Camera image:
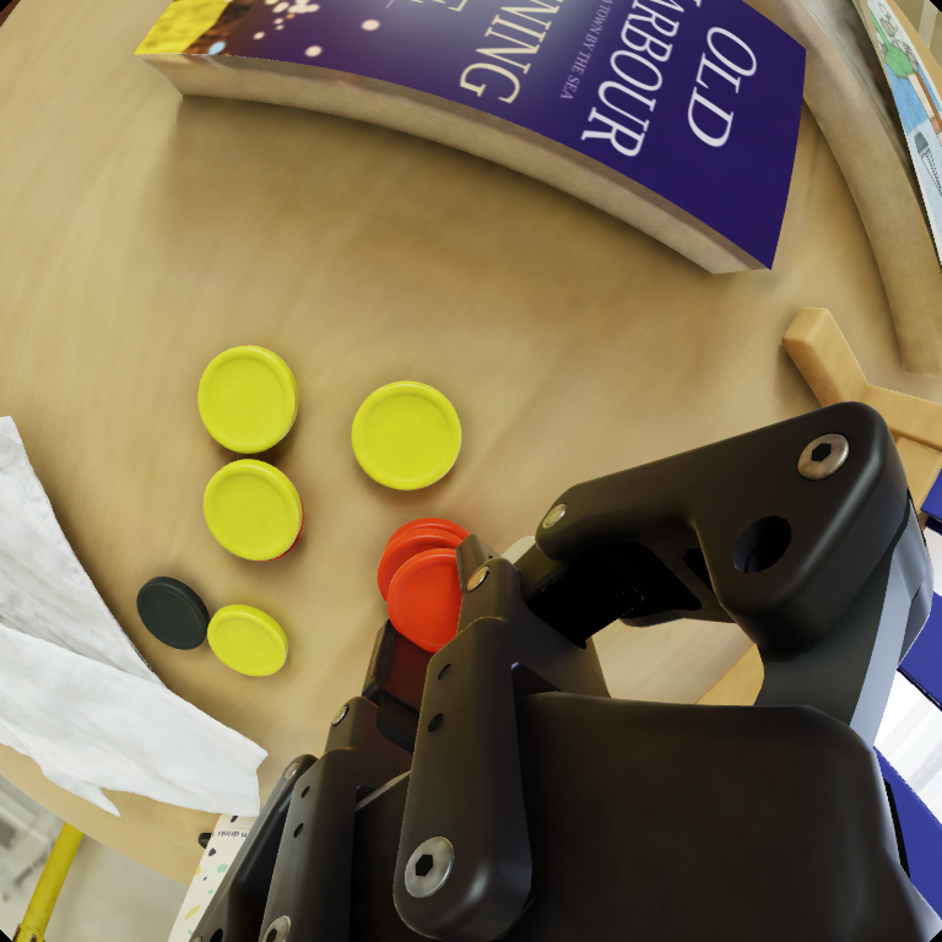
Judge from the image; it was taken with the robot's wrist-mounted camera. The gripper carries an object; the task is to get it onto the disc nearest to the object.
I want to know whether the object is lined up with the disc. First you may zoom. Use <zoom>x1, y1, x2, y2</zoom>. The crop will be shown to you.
<zoom>330, 440, 560, 670</zoom>
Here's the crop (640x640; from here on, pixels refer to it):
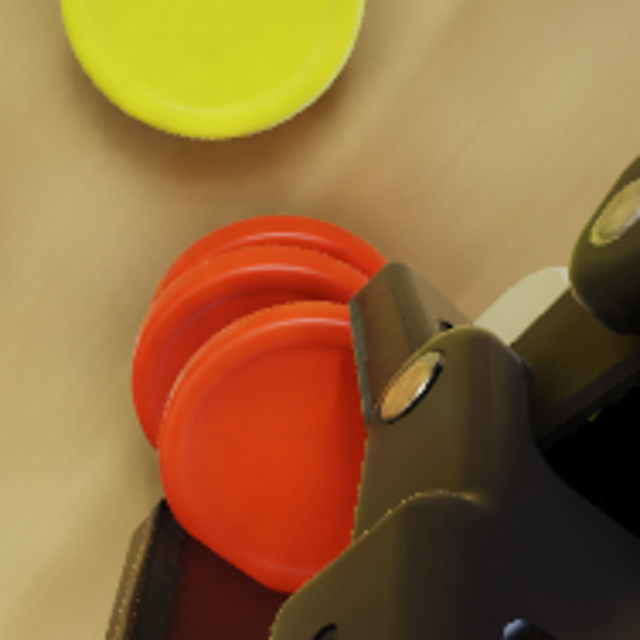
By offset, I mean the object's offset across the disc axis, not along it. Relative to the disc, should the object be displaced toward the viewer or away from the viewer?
Toward the viewer
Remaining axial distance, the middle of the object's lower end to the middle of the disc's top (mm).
8.7 mm
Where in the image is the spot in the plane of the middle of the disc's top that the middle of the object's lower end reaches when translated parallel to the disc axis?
[308, 399]
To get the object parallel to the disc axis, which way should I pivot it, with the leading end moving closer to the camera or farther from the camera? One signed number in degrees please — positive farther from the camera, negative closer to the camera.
-11
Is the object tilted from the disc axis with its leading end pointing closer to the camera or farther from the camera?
Farther
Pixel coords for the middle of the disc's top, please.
[273, 393]
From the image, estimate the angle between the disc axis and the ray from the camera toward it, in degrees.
32
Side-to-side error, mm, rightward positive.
3.9 mm
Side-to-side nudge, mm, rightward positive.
-3.9 mm
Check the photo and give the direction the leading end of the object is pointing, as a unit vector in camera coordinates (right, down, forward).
[-0.08, -0.12, 0.99]
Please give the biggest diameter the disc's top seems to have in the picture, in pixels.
284
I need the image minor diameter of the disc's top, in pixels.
240
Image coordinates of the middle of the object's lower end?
[313, 443]
